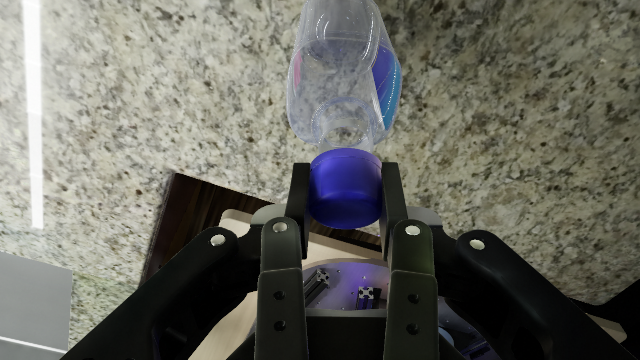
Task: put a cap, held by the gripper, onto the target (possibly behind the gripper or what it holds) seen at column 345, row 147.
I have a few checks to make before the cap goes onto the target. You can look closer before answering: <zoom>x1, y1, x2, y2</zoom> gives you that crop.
<zoom>270, 60, 430, 220</zoom>
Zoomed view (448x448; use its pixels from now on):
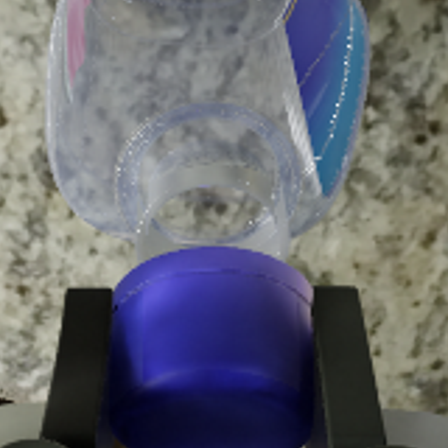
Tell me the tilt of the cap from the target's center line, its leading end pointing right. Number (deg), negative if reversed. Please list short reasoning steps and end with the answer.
Leading end at (212,307)
20 mm back along its center line: (213,424)
If it were straight, that would be at (216,392)
The difference has a component of 4.5 px left
At about 7.25 px/mm, that's 4.5 / 7.25 = 0.6 mm
Its back end leans asin(0.6 / 20) = 2° that way, so its leading end points right
=> 2
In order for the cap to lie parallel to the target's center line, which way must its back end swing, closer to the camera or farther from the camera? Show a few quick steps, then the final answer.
If it were straight, the cap would be seen about 35° from end-on
It's seen about 56° from end-on
Its back end leans 56 - 35 = 21° farther from the camera, so its leading end points closer to the camera
=> closer
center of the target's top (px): (212,244)
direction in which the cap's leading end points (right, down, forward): [0.03, -0.84, 0.54]
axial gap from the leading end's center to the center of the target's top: 17.4 mm
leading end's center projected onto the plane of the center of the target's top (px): (210,245)
